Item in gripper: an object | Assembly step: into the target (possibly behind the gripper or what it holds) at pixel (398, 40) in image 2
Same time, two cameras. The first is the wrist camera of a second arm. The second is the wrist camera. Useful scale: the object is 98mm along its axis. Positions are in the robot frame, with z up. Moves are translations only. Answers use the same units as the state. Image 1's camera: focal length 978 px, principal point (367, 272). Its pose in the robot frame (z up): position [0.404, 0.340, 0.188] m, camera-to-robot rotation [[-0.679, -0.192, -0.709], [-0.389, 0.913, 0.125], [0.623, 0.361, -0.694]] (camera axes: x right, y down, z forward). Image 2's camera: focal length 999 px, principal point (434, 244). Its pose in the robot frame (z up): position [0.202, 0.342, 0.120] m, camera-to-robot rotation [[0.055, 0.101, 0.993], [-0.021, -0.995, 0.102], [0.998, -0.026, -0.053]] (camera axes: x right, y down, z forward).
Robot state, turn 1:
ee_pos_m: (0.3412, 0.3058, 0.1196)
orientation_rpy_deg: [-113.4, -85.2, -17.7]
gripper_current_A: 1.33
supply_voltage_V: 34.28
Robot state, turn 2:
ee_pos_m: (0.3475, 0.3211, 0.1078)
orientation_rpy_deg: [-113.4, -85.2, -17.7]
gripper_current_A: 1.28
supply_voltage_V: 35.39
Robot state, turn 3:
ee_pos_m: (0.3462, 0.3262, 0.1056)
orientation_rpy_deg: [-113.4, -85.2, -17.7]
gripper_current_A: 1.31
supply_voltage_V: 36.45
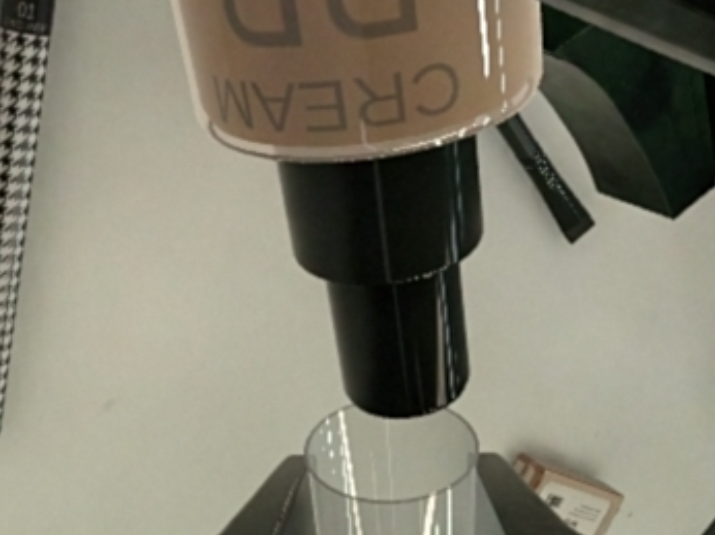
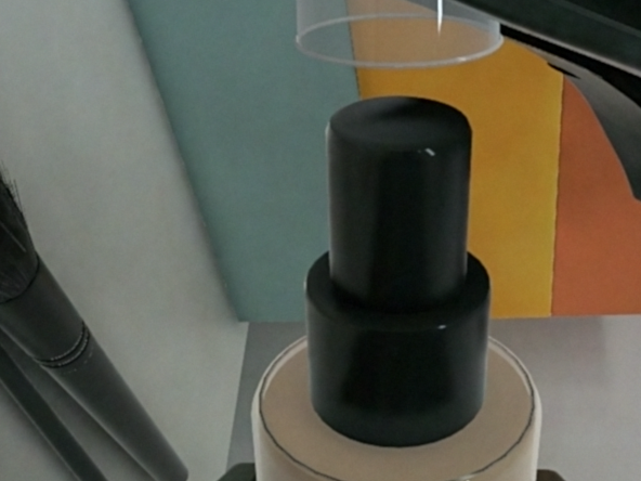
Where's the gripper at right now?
(0.3462, 0.3262, 0.1056)
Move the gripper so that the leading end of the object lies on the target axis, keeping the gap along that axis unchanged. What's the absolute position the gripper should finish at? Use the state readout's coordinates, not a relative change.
(0.3487, 0.3277, 0.1054)
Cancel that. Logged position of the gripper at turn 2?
(0.3475, 0.3211, 0.1078)
